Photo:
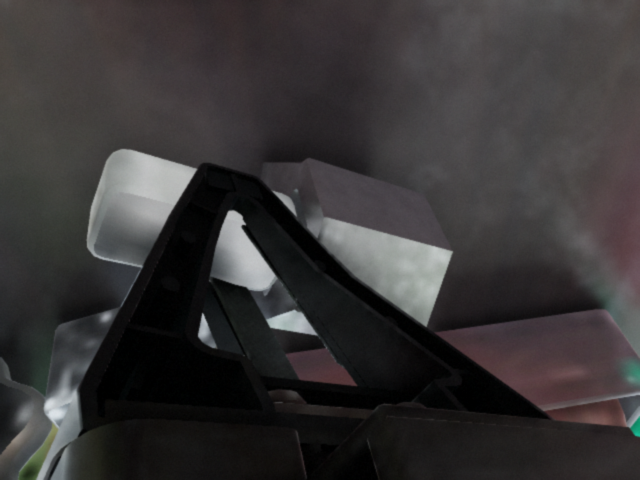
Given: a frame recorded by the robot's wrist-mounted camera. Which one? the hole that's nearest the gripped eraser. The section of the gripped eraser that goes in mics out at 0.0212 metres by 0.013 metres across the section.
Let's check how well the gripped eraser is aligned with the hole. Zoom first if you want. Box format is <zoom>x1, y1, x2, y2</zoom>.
<zoom>20, 80, 380, 440</zoom>
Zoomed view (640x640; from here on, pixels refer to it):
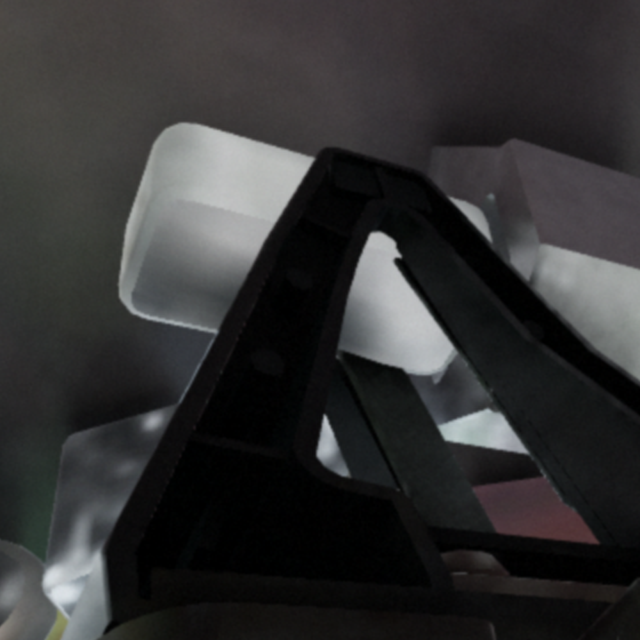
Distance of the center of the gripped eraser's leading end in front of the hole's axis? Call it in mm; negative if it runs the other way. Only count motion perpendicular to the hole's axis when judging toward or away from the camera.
4.0
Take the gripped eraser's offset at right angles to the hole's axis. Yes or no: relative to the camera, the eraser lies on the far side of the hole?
No
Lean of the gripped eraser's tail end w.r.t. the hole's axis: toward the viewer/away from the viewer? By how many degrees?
0.3° away
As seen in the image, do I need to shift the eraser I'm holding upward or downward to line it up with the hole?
upward
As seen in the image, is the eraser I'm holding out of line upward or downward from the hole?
downward
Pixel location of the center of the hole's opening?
x=462, y=289
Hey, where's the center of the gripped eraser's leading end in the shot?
x=469, y=296
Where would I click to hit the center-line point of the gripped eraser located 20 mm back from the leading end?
x=324, y=261
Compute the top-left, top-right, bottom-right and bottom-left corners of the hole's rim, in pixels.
x=491, y=187, x=512, y=266, x=434, y=389, x=420, y=308
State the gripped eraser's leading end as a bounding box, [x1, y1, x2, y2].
[433, 212, 509, 379]
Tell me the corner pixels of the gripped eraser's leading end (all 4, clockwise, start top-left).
x=493, y=212, x=509, y=282, x=445, y=379, x=433, y=309
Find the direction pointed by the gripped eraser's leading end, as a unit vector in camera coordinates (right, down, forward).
[0.87, 0.22, 0.45]
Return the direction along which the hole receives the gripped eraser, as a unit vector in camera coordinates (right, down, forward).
[0.87, 0.22, 0.45]
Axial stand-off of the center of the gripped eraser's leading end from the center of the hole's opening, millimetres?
0.6 mm
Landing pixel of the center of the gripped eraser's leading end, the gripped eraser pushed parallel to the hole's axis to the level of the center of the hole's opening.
x=473, y=297
